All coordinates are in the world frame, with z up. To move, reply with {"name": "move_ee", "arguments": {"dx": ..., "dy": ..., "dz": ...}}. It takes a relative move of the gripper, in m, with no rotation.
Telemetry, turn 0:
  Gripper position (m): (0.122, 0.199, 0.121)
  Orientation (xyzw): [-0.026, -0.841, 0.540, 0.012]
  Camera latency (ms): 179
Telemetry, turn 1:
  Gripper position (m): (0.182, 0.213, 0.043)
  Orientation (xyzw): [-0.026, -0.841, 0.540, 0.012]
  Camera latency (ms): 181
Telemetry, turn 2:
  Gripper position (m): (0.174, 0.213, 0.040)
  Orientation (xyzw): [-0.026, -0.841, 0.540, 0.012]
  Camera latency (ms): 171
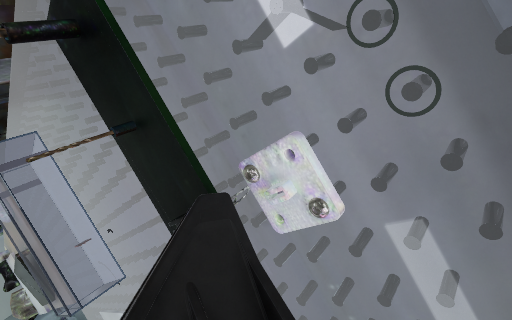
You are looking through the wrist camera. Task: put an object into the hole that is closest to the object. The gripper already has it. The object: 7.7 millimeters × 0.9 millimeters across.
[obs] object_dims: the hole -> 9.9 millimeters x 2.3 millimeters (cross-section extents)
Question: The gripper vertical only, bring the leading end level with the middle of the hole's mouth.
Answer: {"name": "move_ee", "arguments": {"dx": 0.000, "dy": 0.000, "dz": -0.009}}
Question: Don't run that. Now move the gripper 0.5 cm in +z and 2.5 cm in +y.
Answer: {"name": "move_ee", "arguments": {"dx": 0.000, "dy": 0.025, "dz": 0.005}}
